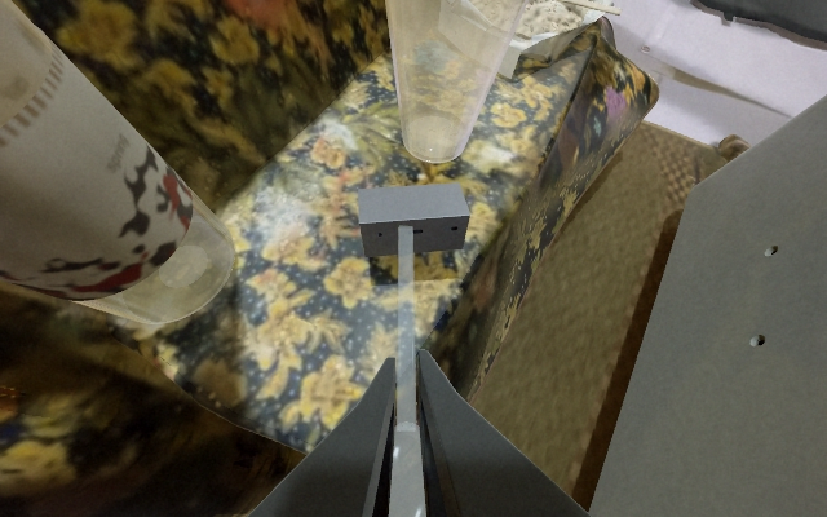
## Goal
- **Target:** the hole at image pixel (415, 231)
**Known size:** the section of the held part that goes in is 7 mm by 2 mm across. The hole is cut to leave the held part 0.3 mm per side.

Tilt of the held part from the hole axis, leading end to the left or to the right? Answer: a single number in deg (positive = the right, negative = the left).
7
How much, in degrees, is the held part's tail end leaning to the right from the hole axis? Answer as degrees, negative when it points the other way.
-7
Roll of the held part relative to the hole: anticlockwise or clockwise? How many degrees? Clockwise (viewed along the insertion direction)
Can't tell exactly from this view: probably between 11 degrees clockwise and 21 degrees anticlockwise. A closer look or another angle would help.
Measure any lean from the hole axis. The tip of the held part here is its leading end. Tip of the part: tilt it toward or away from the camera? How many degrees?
Away, 9°
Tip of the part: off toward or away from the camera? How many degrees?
Toward, 9°
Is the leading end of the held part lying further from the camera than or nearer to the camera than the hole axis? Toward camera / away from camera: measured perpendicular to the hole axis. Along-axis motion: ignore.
Nearer
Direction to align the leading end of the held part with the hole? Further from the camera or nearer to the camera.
Further
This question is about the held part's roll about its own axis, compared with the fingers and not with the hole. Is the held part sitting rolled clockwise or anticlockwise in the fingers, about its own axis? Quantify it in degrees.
Hard to tell from this view: probably between 23 degrees clockwise and 9 degrees anticlockwise. I'd look again from closer, or from another side.
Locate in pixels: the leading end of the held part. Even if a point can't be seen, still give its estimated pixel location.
(405, 226)
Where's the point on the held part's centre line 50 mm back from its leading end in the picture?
(406, 330)
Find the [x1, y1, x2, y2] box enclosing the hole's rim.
[407, 229, 423, 234]
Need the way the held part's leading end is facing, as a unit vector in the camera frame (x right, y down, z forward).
[-0.02, -0.88, 0.48]
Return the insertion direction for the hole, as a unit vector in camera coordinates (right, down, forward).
[-0.13, -0.78, 0.62]
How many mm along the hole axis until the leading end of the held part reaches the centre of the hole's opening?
3 mm
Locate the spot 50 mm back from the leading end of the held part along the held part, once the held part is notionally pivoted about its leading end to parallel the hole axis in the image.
(420, 321)
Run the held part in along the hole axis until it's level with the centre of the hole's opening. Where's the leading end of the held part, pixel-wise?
(405, 222)
